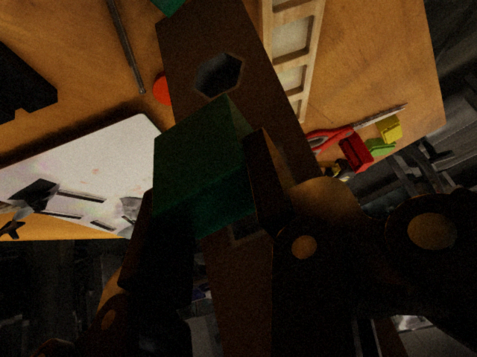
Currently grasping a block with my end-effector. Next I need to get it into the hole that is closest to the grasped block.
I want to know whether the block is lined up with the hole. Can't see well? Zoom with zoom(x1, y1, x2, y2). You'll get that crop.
zoom(140, 130, 360, 350)
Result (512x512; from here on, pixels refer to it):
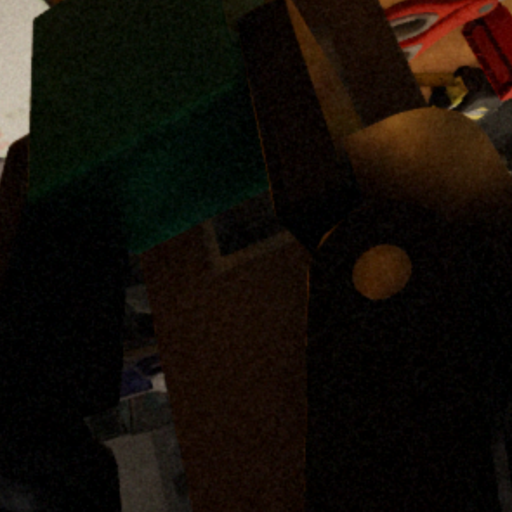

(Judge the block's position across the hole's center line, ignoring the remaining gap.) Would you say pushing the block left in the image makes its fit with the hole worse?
Yes

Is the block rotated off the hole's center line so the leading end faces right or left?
Right

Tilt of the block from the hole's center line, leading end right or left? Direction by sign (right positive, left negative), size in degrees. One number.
8.9

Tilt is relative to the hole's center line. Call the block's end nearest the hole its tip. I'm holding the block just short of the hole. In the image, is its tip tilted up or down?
Down

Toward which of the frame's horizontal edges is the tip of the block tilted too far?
Toward the bottom edge

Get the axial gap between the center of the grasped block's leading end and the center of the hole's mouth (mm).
25.7 mm

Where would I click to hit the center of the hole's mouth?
(271, 145)

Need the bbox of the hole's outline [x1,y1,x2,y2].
[179, 40, 381, 256]

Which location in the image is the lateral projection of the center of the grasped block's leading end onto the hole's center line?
(224, 102)

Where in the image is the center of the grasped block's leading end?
(207, 125)

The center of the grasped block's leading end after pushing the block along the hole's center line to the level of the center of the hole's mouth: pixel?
(257, 164)

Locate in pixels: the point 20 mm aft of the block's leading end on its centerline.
(132, 62)

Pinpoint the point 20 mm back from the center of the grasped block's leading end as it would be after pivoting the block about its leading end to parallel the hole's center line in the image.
(149, 80)

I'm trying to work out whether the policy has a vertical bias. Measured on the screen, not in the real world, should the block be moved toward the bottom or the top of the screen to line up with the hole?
Top
